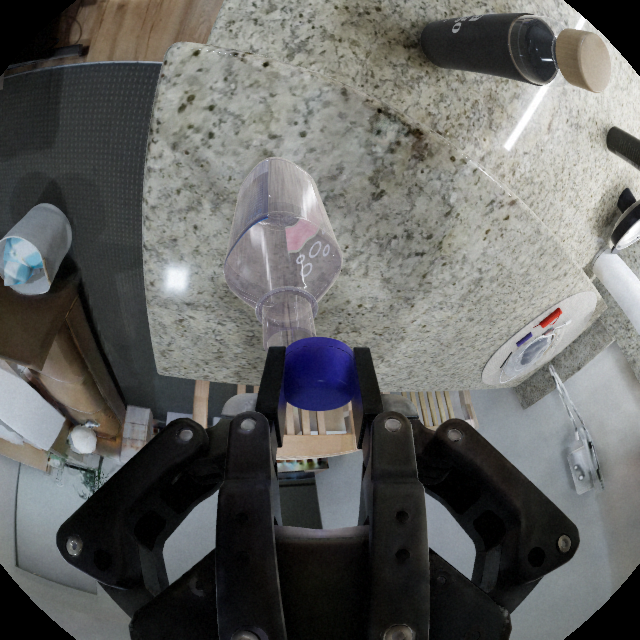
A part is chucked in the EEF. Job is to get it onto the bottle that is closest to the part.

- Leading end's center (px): (318, 357)
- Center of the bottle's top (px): (290, 344)
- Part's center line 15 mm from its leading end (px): (318, 389)
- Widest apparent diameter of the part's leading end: 70 px
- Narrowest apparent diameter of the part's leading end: 38 px
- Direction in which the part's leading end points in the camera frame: [0.00, -0.76, 0.65]
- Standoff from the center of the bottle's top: 12.3 mm
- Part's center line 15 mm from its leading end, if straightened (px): (323, 388)
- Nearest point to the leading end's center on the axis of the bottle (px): (292, 366)
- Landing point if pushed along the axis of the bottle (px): (314, 334)
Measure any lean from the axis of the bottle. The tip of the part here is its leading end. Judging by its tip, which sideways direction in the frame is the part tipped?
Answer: Right
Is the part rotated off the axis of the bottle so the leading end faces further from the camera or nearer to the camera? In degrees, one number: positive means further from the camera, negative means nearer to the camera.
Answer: 1
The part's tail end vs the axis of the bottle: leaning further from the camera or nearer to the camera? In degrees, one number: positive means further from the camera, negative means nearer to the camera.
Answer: -1
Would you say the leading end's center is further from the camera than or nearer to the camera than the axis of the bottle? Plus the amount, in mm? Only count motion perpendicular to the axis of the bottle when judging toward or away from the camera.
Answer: Nearer, 4.7 mm
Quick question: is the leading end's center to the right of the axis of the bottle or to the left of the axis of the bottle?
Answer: Right
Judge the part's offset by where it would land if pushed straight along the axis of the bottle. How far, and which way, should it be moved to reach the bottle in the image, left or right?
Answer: 11.6 mm left
